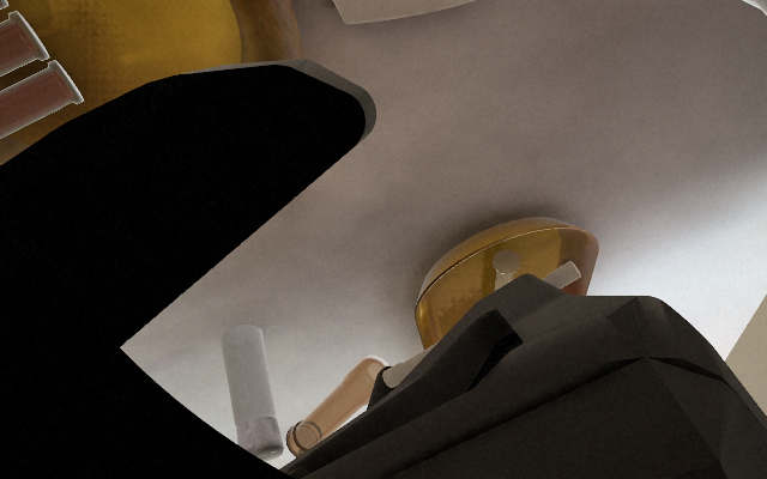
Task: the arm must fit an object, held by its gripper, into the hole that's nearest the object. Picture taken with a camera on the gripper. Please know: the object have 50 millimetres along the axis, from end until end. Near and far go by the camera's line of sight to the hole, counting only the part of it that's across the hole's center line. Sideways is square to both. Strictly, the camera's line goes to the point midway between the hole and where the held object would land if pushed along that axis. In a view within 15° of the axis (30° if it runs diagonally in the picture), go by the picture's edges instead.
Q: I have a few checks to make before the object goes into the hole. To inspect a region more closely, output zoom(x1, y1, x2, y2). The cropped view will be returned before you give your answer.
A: zoom(330, 310, 450, 430)
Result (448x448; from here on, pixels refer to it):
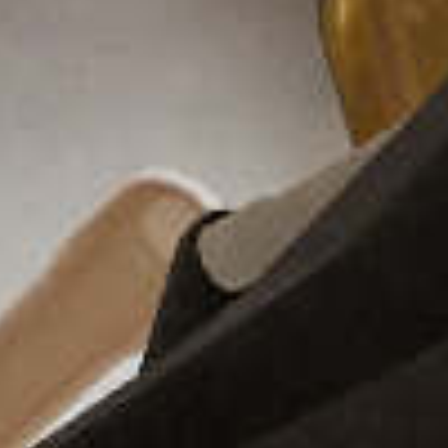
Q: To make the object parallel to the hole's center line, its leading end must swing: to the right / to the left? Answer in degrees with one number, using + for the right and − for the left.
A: +13
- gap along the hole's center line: 3 mm
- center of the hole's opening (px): [175, 232]
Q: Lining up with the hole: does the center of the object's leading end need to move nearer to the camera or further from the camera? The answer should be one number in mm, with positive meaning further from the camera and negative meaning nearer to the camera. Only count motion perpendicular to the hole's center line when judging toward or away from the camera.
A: +2
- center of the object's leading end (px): [218, 261]
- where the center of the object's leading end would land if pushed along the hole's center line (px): [192, 288]
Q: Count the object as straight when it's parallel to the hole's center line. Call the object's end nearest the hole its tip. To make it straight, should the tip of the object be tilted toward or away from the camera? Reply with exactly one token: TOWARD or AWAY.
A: AWAY
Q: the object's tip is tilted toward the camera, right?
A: yes
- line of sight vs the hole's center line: 44°
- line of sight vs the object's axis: 59°
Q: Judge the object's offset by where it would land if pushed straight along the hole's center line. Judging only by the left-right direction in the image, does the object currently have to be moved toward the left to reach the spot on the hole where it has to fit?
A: Yes
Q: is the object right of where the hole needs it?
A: yes
